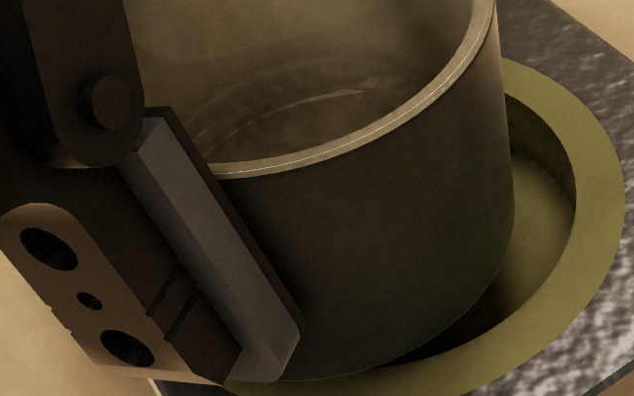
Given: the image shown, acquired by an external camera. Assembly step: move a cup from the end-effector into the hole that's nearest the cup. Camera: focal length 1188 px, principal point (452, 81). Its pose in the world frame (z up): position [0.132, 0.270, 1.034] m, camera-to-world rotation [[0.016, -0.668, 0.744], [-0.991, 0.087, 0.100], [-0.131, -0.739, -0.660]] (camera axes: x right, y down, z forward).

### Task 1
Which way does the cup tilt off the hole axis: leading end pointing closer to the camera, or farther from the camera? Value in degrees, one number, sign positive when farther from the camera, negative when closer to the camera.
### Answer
-0.7
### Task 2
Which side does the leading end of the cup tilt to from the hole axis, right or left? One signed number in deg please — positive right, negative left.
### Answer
-0.8
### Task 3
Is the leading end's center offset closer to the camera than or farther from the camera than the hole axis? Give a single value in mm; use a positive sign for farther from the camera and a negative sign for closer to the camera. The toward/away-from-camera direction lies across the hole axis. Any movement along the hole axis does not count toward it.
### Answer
-2.8
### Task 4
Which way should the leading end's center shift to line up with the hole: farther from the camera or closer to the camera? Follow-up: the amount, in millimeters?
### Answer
Farther, 2.8 mm
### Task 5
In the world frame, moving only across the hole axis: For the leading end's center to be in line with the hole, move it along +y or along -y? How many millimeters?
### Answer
-y, 7.3 mm
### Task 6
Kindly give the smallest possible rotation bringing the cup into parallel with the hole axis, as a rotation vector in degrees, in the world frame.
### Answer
[-1, -1, 0]
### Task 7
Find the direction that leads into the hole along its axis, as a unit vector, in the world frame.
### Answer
[0.00, 0.00, -1.00]
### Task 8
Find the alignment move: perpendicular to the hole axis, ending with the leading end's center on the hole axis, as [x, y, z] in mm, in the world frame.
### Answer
[5.0, -7.3, 0.0]
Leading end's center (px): (326, 223)
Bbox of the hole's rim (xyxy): [189, 73, 575, 368]
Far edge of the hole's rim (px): (343, 82)
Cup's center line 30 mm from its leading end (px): (282, 66)
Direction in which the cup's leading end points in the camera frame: [0.12, 0.75, 0.65]
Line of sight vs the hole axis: 43.7°
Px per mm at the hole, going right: 6.7
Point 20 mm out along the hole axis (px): (355, 106)
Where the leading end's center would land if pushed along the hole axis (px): (329, 232)
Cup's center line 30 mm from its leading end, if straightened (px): (279, 69)
